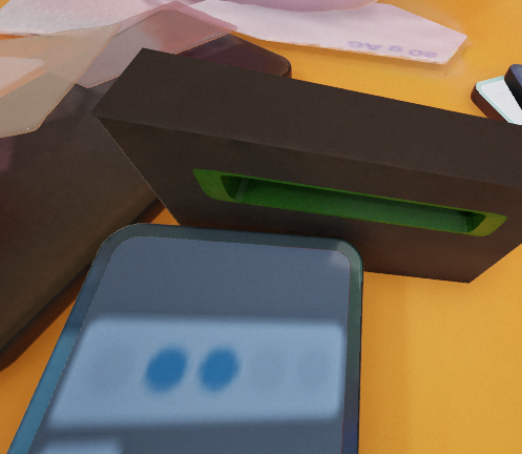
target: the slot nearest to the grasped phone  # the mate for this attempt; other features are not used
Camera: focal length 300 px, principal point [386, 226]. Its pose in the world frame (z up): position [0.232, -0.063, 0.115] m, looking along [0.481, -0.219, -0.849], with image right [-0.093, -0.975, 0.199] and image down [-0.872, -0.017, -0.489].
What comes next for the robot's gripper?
Tilt the grasped phone's back end 4° left and 3° towards the camera, pivoting on its leading end. Shift the grasped phone 28.0 mm right and 20.9 mm towards the camera. Then push it straight in.
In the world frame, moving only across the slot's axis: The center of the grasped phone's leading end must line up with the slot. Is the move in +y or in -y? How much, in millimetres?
-y, 30.3 mm
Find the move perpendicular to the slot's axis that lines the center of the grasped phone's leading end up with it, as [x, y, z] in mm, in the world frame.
[-4.1, -30.3, 16.8]
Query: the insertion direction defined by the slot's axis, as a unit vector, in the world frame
[0.99, -0.14, 0.00]
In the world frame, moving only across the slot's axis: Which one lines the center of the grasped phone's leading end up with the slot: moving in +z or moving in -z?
+z
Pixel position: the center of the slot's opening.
[360, 207]
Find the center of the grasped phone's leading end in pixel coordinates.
[250, 235]
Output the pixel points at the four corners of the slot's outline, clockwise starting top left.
[218, 173], [488, 214], [471, 233], [229, 199]
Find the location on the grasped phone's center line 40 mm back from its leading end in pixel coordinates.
[217, 387]
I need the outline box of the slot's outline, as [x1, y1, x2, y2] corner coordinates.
[218, 173, 488, 233]
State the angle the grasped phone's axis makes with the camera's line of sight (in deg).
67°
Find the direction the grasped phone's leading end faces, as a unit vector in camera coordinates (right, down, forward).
[-0.01, -0.90, 0.44]
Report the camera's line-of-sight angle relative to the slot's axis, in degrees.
56°
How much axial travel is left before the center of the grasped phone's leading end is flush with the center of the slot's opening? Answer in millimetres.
4.4 mm
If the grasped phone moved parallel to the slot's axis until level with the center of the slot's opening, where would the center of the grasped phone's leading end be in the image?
[254, 222]
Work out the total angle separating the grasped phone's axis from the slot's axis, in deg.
5°
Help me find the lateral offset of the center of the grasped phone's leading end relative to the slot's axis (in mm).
34.9 mm
